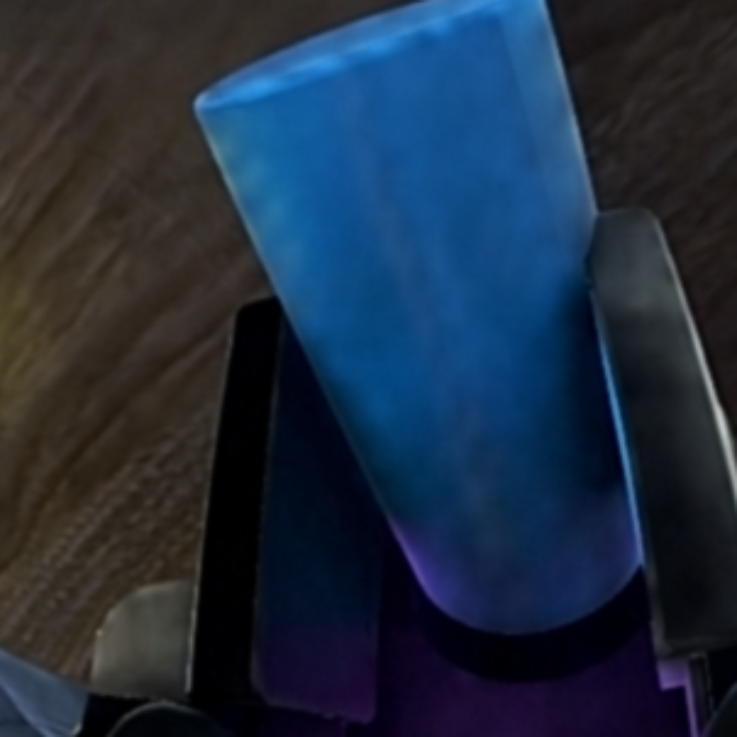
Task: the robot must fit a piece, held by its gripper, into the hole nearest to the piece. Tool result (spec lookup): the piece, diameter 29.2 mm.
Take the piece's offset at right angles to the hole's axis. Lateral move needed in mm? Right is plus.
-0.7 mm
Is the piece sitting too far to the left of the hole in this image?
No
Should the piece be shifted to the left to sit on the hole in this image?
Yes
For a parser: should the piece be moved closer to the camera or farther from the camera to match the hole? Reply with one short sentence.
It should be moved closer to the camera.
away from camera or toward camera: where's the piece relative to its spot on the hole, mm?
away from camera, 2.8 mm
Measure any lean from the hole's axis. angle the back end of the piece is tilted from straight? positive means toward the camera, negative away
-3°
